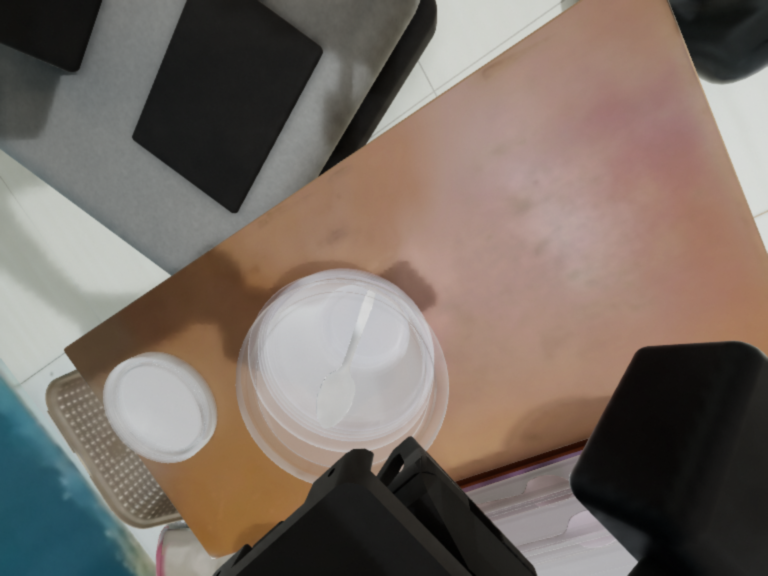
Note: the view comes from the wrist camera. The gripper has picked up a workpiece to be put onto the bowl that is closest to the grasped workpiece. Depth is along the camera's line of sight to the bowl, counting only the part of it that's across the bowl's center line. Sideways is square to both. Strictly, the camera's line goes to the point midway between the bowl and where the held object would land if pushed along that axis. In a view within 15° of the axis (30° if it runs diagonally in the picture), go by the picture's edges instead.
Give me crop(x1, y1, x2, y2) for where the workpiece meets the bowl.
crop(160, 166, 570, 576)
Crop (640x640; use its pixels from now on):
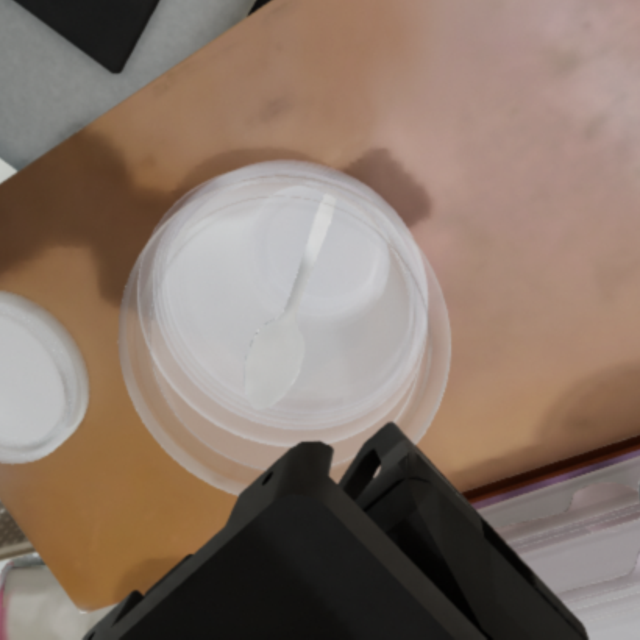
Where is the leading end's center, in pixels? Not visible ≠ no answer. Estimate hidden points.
(284, 337)
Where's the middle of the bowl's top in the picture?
(274, 317)
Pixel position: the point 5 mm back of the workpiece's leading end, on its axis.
(281, 343)
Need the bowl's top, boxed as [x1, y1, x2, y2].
[135, 169, 426, 449]
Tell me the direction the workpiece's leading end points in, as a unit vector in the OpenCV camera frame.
[0.06, -0.08, 0.99]
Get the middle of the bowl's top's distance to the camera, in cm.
19.4 cm
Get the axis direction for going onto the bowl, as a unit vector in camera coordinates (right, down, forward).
[0.15, -0.20, 0.97]
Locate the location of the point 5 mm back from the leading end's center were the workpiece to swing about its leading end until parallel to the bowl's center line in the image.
(280, 345)
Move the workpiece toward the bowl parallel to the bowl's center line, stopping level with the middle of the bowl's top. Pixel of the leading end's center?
(291, 325)
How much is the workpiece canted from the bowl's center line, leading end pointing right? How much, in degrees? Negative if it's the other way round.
-1
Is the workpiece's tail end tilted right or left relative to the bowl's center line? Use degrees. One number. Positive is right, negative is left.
1
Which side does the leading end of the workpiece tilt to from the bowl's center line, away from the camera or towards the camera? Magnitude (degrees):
9° away
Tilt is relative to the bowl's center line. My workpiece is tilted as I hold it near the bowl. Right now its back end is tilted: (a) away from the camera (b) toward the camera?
b
